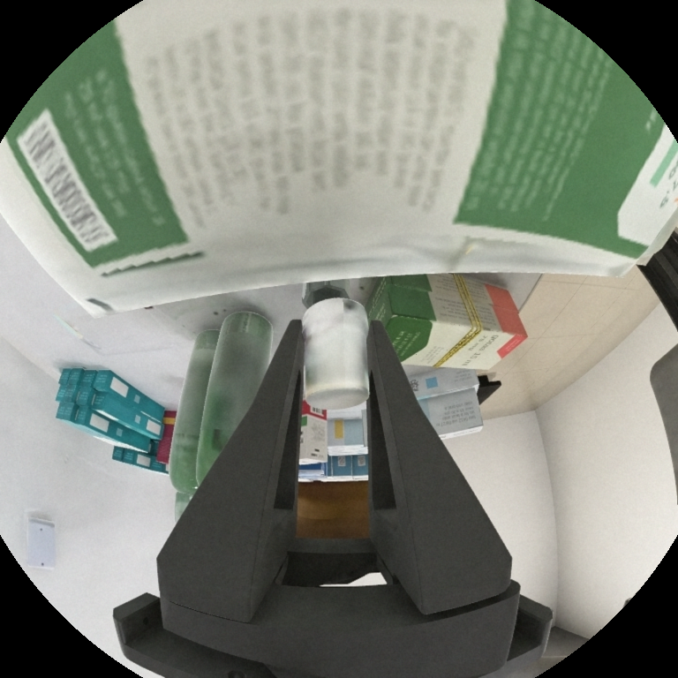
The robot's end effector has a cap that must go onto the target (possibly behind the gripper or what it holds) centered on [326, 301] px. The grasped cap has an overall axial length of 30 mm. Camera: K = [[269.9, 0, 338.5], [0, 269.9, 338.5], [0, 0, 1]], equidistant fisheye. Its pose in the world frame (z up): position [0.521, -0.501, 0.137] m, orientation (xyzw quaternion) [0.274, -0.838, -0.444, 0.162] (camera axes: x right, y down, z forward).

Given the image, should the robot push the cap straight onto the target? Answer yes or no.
No. Move the cap 3 mm left. Then push it straight on.

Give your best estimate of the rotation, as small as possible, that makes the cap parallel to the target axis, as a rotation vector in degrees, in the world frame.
[0, 0, 0]

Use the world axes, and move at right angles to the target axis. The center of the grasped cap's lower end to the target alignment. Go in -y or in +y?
+y

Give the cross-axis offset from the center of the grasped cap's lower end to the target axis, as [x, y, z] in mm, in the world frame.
[2.2, 1.5, 0.0]

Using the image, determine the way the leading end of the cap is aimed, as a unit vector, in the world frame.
[0.00, 0.01, -1.00]

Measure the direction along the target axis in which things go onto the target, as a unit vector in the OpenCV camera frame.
[-0.03, -0.83, 0.55]

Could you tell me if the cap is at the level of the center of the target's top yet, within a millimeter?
no

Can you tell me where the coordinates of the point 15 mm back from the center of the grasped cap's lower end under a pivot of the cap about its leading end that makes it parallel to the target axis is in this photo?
(335, 356)

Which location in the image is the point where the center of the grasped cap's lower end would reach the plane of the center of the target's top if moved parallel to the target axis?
(334, 302)
